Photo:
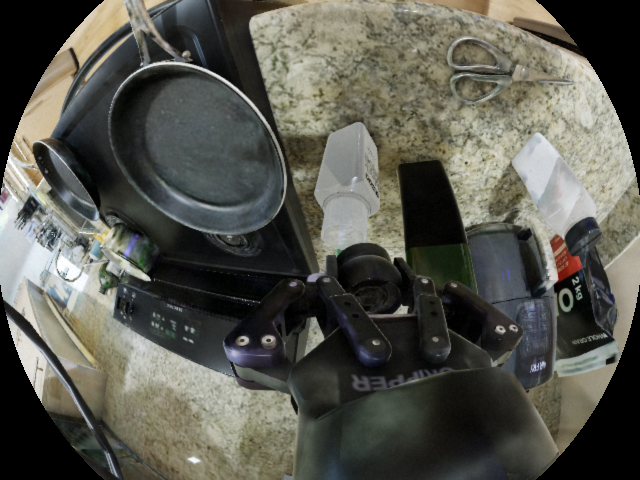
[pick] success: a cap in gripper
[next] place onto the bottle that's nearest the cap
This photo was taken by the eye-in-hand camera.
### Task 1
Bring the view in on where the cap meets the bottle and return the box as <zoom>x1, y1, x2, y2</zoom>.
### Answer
<zoom>260, 210, 420, 370</zoom>
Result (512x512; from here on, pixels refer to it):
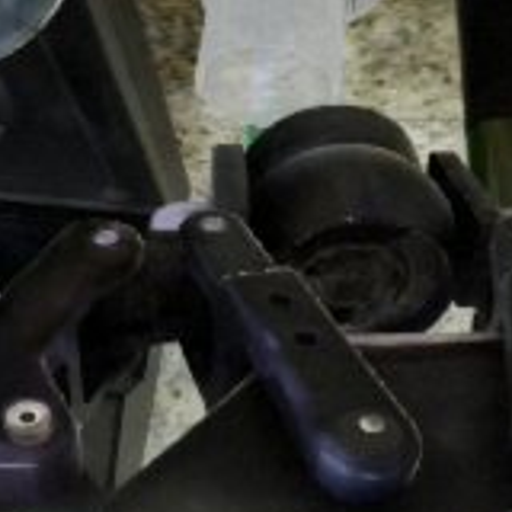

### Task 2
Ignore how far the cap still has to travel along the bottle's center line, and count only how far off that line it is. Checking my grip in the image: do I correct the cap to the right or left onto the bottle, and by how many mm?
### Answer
Left, 18.2 mm

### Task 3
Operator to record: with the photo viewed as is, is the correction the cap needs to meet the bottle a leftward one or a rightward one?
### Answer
Leftward

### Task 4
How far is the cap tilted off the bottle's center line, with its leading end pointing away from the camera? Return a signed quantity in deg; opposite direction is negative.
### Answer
23

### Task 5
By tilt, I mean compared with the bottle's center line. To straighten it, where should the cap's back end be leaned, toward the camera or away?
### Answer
It should be leaned away from the camera.

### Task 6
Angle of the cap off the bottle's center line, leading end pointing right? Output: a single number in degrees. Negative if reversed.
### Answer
-9

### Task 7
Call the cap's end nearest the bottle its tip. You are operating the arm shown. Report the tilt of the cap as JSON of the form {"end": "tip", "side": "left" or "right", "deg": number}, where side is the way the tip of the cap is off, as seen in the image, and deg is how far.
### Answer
{"end": "tip", "side": "left", "deg": 9}
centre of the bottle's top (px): (267, 89)
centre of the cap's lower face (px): (327, 181)
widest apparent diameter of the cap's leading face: 185 px
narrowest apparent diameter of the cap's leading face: 141 px
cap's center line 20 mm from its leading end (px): (339, 236)
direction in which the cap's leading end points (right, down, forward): [0.01, -0.54, 0.84]
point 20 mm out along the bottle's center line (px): (259, 151)
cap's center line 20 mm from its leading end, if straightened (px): (322, 255)
